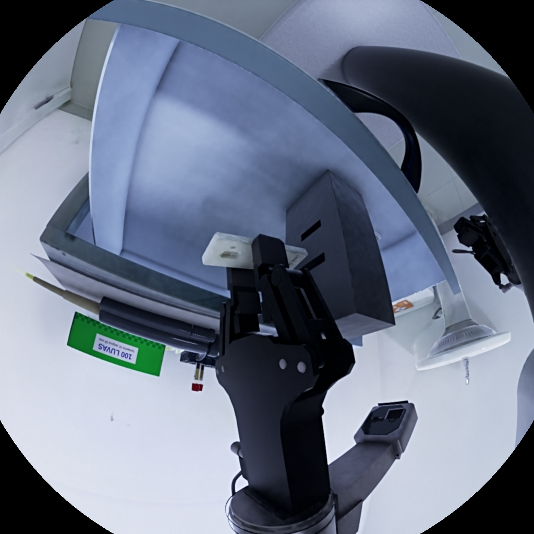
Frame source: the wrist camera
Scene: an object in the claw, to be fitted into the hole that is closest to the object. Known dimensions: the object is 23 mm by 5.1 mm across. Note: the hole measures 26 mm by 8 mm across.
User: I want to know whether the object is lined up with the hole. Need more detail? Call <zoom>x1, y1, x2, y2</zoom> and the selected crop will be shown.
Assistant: <zoom>170, 130, 380, 340</zoom>
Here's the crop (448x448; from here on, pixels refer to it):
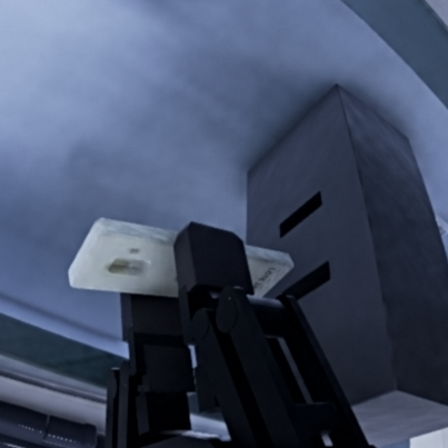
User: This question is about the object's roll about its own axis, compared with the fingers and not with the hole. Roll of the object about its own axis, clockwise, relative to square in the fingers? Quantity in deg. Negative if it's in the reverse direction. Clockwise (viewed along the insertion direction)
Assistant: -10
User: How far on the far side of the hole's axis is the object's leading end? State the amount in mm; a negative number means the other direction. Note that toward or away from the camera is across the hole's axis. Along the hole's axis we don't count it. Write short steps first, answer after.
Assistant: Leading end at [272, 279], hole at [304, 286]
Gap along the axis ≈ 14.2 mm
Pushed straight in, it lands at [303, 293]
Its miss has a component of 1.4 px nearer to the camera
Scale that way ≈ 1.61 px/mm
Offset = 1.4 / 1.61 = 0.9 mm
Answer: -0.9
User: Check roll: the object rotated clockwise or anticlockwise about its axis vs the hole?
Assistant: Anticlockwise
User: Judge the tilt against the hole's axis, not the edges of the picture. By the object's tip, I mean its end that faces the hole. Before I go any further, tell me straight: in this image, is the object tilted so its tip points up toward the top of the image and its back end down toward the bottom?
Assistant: Yes
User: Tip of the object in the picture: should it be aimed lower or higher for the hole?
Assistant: lower
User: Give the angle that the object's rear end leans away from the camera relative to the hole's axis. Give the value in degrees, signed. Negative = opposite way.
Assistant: -15
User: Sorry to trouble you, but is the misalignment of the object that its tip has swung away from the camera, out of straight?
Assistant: Yes
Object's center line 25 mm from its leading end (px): [214, 271]
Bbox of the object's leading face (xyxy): [249, 253, 296, 304]
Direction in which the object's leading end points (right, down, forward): [0.79, 0.08, 0.60]
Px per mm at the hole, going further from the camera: 1.6
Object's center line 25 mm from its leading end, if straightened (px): [209, 253]
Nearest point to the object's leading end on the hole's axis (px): [273, 272]
